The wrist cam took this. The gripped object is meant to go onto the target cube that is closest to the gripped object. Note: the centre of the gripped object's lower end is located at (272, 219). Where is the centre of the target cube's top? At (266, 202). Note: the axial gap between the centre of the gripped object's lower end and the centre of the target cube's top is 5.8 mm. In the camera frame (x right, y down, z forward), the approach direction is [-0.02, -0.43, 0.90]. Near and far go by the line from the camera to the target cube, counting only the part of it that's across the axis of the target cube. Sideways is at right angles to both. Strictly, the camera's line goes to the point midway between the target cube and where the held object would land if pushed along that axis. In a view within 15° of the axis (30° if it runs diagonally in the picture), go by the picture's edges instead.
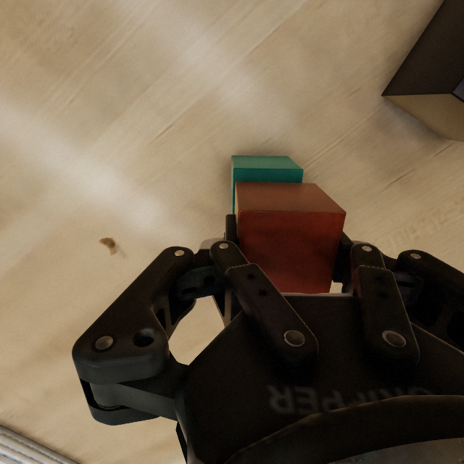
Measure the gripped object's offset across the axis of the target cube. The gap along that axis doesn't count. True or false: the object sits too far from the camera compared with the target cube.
True
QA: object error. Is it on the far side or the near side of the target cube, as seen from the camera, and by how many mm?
Far side, 10 mm
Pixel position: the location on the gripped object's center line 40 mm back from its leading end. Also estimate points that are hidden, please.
(283, 249)
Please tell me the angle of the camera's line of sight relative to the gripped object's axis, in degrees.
25 degrees
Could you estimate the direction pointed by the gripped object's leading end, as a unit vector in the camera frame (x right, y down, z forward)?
[-0.01, -0.43, 0.90]
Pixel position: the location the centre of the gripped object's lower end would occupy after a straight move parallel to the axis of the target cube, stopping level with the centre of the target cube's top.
(270, 216)
